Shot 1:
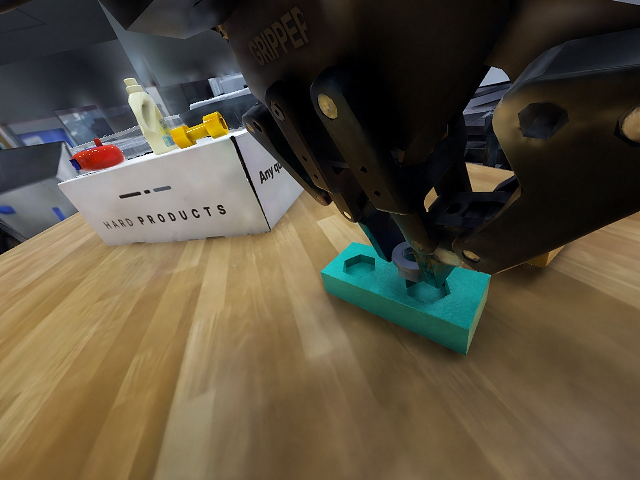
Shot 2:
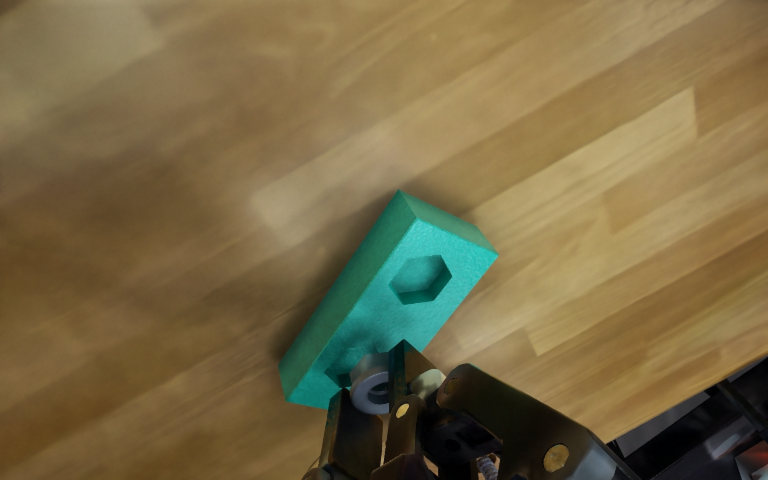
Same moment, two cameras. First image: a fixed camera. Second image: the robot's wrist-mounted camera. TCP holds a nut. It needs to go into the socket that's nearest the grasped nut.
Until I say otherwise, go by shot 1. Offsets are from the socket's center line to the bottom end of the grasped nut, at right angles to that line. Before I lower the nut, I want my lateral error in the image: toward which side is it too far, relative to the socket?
The left.

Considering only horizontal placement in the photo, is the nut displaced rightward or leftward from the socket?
It's displaced leftward.

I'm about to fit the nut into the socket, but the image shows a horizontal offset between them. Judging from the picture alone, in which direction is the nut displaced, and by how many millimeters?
Left, 6.1 mm.

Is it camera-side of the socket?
No.

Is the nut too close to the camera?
No.

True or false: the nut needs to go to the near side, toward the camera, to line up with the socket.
True

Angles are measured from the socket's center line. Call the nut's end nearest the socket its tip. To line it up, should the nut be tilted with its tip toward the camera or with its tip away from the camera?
Tilt it 4° with its tip toward the camera.

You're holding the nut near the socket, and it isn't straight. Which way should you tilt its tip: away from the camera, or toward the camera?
toward
